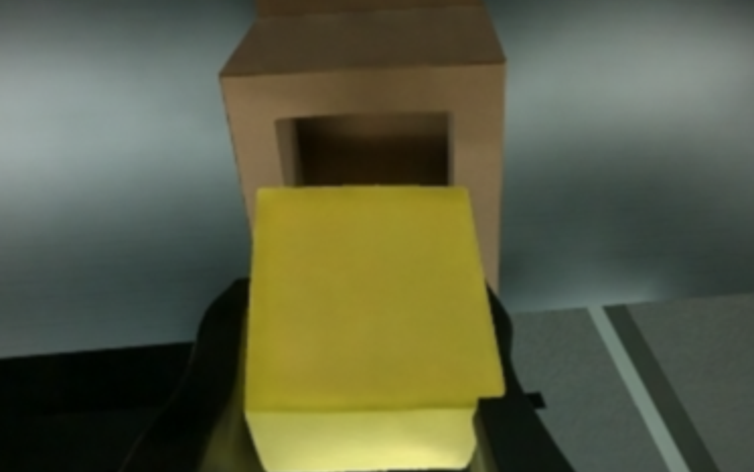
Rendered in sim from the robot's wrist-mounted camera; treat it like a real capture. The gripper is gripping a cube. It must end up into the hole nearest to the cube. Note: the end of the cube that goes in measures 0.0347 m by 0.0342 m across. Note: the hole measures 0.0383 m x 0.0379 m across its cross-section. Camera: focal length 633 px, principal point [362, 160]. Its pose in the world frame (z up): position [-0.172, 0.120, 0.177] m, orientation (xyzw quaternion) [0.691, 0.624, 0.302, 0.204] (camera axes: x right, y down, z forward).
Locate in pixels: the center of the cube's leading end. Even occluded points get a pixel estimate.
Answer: [360, 239]
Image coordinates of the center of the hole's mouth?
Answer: [368, 189]
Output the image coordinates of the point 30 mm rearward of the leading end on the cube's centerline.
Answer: [364, 409]
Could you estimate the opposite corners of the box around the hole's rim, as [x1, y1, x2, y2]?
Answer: [272, 109, 454, 257]
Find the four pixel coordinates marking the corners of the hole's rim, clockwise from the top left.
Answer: [272, 116], [454, 109], [454, 254], [295, 257]
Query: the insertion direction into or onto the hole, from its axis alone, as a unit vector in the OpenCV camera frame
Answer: [0.06, -0.49, 0.87]
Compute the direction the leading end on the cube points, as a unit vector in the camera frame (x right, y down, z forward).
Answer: [-0.02, -0.78, 0.62]
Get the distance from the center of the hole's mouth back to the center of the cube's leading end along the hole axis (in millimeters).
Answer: 27.7 mm
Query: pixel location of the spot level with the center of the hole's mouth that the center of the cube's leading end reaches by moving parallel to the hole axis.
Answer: [368, 163]
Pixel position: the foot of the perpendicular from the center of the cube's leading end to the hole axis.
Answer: [360, 268]
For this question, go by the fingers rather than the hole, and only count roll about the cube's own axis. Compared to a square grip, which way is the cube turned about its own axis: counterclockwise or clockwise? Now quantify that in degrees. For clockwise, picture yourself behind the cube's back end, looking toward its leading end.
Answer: clockwise, 5 deg
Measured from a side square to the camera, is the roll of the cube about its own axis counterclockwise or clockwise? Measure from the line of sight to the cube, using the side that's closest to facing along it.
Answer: clockwise
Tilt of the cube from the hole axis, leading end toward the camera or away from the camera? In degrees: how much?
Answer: toward, 22 deg
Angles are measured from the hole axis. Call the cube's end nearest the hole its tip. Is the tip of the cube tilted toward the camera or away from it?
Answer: toward
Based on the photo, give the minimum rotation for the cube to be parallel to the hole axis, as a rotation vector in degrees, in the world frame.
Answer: [4, -22, -4]
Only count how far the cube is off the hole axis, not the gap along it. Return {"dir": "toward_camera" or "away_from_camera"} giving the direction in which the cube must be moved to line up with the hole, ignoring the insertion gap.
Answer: {"dir": "away_from_camera"}
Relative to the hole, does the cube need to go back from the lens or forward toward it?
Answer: Back from the lens, 6.8 mm.
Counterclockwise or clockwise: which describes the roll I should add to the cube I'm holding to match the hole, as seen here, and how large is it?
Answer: Counterclockwise, 6°.
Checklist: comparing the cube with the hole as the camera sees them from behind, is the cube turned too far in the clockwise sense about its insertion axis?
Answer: Yes
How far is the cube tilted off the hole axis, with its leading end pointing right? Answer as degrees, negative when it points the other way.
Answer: -6
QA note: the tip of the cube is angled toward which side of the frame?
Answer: Left
